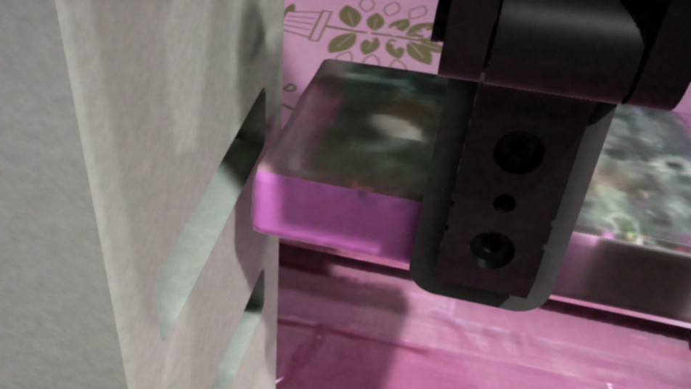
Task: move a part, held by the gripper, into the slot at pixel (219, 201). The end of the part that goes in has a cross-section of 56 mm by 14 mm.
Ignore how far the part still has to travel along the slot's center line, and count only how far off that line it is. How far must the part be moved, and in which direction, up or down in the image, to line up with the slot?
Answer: 14.7 mm down
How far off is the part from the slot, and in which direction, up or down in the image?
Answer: 14.7 mm up
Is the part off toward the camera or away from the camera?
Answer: away from the camera
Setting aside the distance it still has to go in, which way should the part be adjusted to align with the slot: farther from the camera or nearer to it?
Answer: Nearer
